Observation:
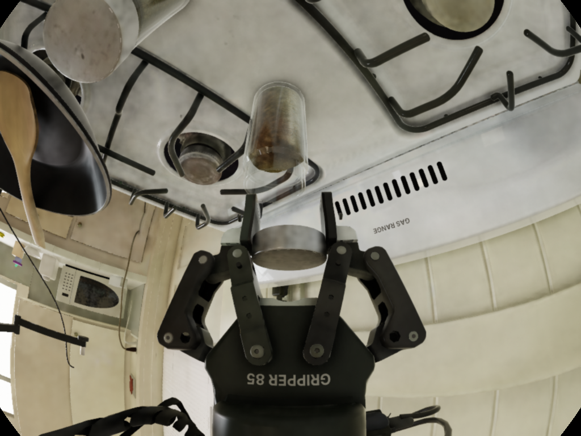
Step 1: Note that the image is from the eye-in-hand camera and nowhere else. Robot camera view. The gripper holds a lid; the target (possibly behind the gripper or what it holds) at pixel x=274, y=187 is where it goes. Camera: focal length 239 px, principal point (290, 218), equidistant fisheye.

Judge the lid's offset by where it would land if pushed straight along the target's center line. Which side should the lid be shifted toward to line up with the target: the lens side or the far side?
the lens side
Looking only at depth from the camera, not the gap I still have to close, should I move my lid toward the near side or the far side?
Toward the near side.
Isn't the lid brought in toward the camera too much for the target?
No
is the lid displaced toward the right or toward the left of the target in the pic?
toward the right
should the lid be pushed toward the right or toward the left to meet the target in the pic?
toward the left
